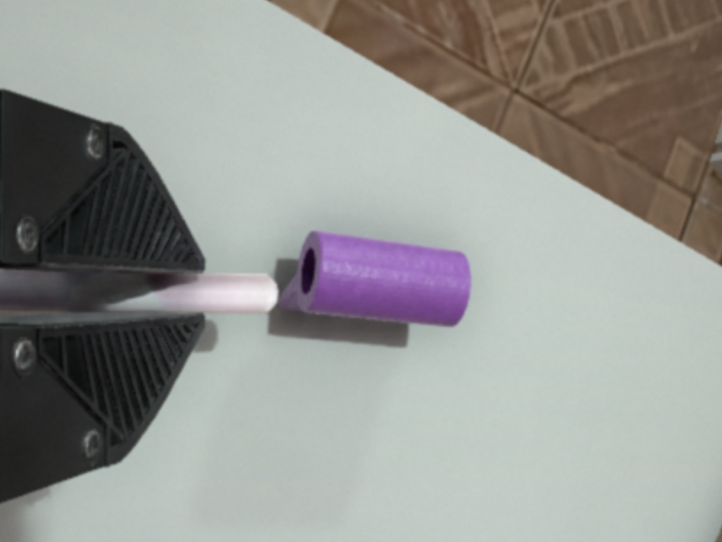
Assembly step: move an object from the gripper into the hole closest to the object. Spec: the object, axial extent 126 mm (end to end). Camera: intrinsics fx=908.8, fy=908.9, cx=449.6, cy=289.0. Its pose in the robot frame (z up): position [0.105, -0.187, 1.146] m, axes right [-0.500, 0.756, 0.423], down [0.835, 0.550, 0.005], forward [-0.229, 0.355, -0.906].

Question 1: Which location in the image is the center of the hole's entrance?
(308, 271)

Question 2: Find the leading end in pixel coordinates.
(275, 293)

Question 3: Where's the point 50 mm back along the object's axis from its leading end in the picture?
(37, 291)

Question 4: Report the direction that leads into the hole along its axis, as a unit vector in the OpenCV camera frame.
[0.90, 0.11, 0.42]

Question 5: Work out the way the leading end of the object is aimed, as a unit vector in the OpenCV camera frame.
[0.90, 0.01, 0.43]

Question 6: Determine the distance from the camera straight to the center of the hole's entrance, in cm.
23.7 cm

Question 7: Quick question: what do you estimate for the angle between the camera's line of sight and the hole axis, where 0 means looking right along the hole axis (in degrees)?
74°

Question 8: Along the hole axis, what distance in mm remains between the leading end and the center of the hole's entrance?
12.9 mm

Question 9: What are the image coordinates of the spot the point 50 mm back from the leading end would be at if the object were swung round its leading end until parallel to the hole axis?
(38, 267)

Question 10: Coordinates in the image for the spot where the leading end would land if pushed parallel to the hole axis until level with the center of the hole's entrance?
(328, 299)

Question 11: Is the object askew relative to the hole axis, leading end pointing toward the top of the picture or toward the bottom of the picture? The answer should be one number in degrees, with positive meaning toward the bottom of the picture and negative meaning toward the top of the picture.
-6

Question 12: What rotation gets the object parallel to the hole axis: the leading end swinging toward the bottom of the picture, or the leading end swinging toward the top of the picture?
down

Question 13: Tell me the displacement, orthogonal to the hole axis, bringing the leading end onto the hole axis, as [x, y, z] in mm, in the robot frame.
[-6.3, -3.2, -20.1]

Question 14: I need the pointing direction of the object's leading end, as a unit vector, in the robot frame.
[-0.54, 0.84, -0.01]

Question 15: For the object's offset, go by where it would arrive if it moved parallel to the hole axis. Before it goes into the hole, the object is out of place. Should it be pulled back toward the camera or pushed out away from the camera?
Pushed out

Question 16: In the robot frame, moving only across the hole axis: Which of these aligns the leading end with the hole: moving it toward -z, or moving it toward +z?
-z
